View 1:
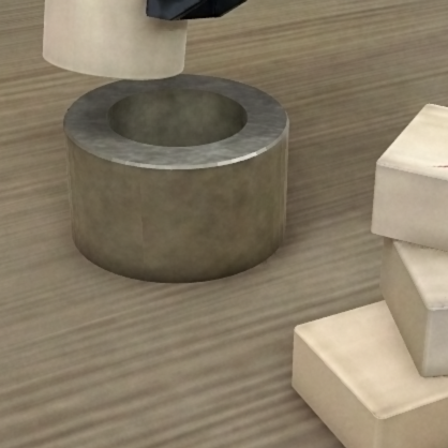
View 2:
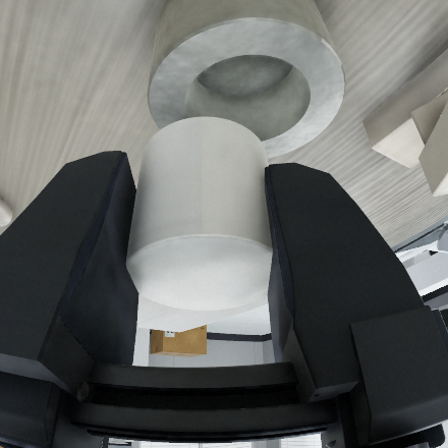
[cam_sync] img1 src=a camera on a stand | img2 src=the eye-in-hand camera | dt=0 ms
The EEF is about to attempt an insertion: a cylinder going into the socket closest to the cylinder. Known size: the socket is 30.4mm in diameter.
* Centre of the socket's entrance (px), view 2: (248, 104)
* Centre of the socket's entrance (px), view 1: (177, 116)
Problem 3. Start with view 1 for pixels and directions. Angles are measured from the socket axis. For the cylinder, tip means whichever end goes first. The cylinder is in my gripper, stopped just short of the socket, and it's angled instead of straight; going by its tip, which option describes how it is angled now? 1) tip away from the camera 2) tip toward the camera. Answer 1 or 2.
2
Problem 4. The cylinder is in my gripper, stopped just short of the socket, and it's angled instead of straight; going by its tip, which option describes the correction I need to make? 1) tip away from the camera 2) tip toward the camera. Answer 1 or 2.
1
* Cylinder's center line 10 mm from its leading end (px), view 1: (117, 14)
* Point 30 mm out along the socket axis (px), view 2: (260, 217)
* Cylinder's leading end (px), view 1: (113, 62)
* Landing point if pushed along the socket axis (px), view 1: (116, 116)
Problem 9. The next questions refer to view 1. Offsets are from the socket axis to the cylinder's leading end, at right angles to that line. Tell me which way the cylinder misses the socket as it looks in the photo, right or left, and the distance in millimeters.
Left, 13.0 millimeters
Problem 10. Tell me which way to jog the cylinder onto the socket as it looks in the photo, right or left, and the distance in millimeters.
Right, 13.0 millimeters
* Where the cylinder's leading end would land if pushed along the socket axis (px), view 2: (204, 125)
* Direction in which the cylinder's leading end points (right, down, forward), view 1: [-0.13, 0.92, 0.37]
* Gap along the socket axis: 12.4 mm
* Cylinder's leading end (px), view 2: (204, 165)
